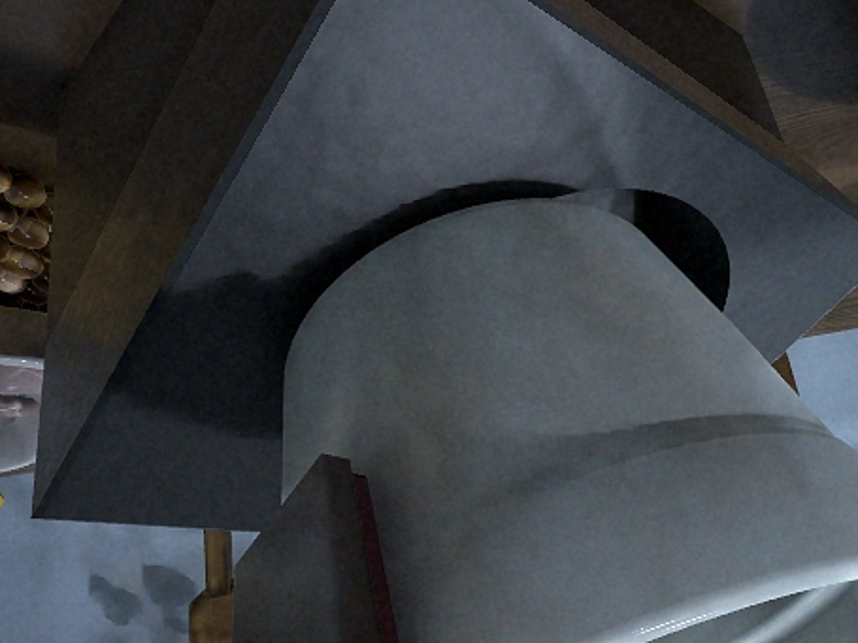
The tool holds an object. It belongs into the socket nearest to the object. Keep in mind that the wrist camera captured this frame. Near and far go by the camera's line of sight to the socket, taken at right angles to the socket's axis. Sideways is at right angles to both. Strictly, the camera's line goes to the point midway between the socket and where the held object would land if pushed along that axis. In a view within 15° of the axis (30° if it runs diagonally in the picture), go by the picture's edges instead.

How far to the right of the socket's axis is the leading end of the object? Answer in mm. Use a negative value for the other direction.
-11.5
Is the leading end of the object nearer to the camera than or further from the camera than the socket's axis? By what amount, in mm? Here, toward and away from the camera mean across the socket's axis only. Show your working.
Leading end at [478, 341], socket at [552, 353]
Gap along the axis ≈ 3.0 mm
Pushed straight in, it lands at [473, 330]
Its miss has a component of 56.9 px nearer to the camera
Scale that way ≈ 3.15 px/mm
Offset = 56.9 / 3.15 = 18.1 mm
Answer: Nearer, 18.1 mm
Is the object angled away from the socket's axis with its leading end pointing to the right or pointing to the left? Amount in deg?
Right, 3°
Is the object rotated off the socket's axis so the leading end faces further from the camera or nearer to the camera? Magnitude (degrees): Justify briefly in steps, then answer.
If it were straight, the object would be seen about 51° from end-on
It's seen about 54° from end-on
Its rear end leans 54 - 51 = 3° further from the camera, so its leading end points nearer to the camera
Answer: Nearer, 3°
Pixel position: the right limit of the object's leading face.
[652, 260]
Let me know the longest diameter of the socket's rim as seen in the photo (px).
404 px
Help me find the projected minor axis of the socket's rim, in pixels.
242 px
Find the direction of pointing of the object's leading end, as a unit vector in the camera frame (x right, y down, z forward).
[-0.29, -0.70, 0.65]
